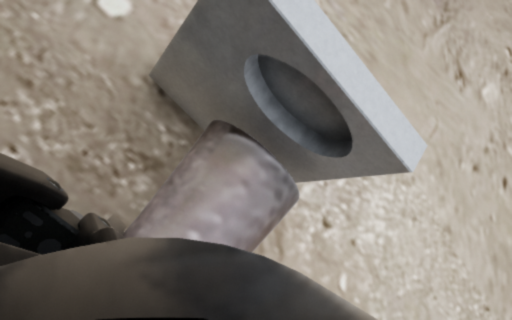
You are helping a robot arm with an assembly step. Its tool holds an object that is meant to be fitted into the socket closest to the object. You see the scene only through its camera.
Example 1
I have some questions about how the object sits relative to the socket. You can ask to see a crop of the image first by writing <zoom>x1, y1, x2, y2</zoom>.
<zoom>120, 0, 430, 310</zoom>
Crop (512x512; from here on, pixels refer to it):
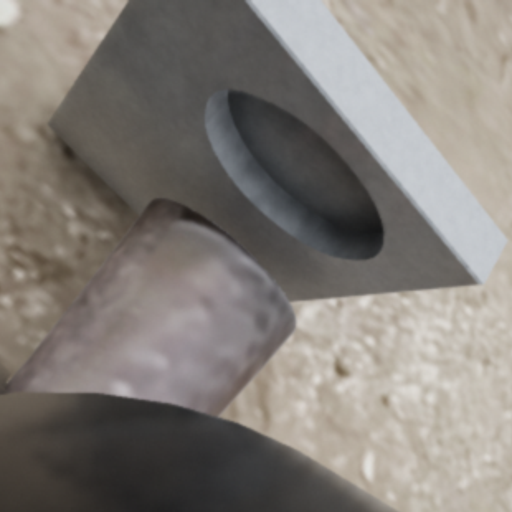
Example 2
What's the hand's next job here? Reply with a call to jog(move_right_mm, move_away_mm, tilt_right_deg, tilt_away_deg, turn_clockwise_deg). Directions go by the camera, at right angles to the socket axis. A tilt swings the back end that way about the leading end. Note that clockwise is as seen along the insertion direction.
jog(0.1, -33.7, 1, -1, 0)
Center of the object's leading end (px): [222, 266]
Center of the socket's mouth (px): [290, 182]
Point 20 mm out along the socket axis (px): [246, 237]
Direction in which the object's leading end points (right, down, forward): [0.58, -0.72, 0.38]
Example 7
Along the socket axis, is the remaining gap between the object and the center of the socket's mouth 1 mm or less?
No
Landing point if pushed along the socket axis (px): [251, 230]
